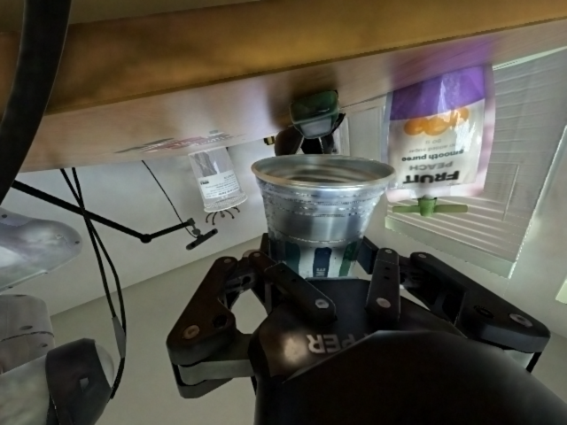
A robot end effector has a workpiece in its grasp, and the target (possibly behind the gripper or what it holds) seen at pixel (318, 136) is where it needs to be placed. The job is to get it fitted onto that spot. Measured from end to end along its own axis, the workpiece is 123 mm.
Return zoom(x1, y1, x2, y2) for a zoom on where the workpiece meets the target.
zoom(220, 90, 430, 300)
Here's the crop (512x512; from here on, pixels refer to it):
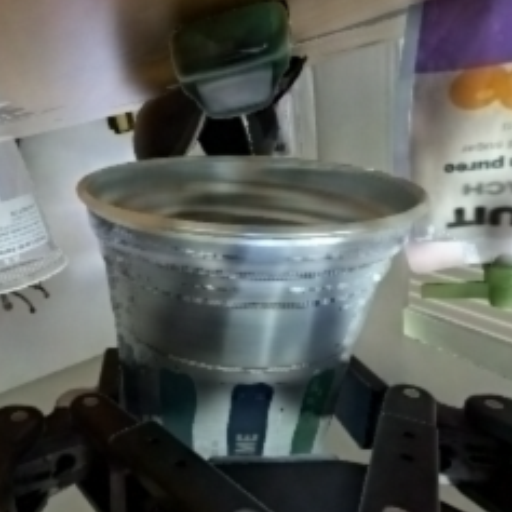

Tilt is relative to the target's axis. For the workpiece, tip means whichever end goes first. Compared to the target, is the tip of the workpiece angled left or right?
Right.

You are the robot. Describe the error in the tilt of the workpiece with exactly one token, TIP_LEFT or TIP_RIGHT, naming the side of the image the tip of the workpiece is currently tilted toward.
TIP_RIGHT

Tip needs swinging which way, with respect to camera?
Away from the camera.

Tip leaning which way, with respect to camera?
Toward the camera.

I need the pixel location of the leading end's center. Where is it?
[242, 178]

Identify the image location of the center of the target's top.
[240, 113]

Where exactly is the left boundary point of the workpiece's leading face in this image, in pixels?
[84, 173]

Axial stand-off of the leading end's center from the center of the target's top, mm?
17 mm

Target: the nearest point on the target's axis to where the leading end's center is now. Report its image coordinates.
[248, 175]

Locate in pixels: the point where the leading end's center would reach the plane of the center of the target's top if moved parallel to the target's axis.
[233, 115]

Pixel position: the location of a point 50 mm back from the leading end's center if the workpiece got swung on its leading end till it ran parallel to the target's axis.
[262, 327]
